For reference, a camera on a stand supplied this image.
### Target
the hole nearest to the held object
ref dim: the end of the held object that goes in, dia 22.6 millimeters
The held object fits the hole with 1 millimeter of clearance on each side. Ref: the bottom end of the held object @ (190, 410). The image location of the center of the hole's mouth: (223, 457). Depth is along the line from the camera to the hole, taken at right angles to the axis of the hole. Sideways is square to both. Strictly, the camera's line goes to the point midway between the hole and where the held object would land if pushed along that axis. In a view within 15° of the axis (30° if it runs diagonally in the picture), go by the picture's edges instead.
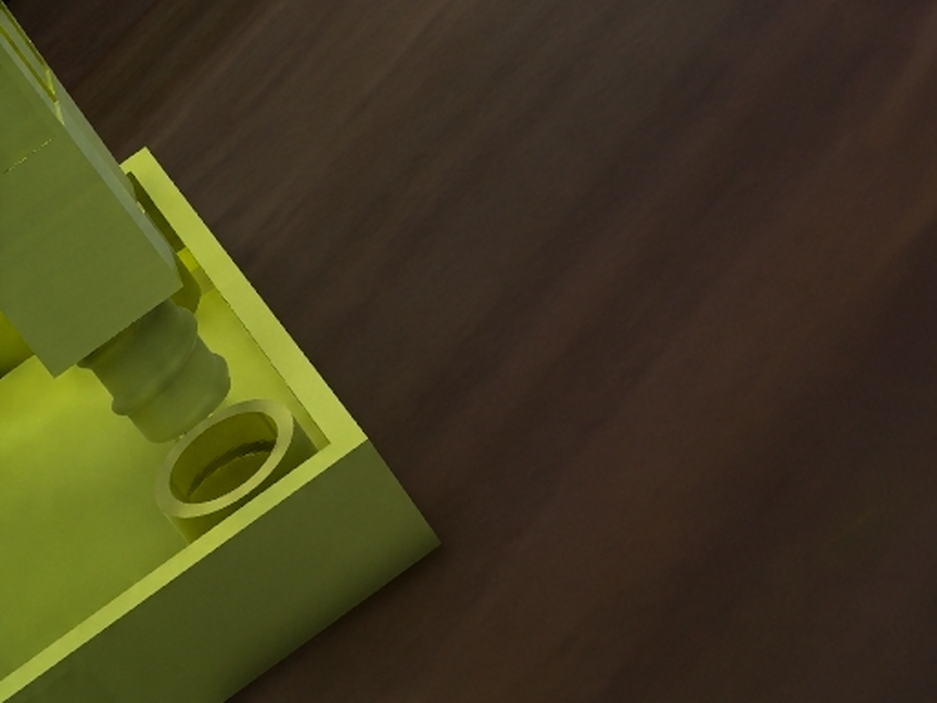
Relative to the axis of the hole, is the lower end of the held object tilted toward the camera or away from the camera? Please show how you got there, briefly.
Lower end at (190, 410)
50 mm back along its center line: (36, 210)
If it were straight, that would be at (50, 223)
The difference has a component of 25.5 px away from the camera
At about 2.3 px/mm, that's 25.5 / 2.3 = 11.1 mm
Its top leans asin(11.1 / 50) = 13° that way, so its lower end points toward the camera
Answer: Toward
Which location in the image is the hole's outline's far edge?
(203, 431)
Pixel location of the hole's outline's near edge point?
(243, 484)
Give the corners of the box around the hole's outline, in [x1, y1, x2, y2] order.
[169, 411, 277, 503]
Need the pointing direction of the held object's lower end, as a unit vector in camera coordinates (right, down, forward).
[0.55, 0.76, 0.34]
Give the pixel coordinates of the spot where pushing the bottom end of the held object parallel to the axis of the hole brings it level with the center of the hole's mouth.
(223, 454)
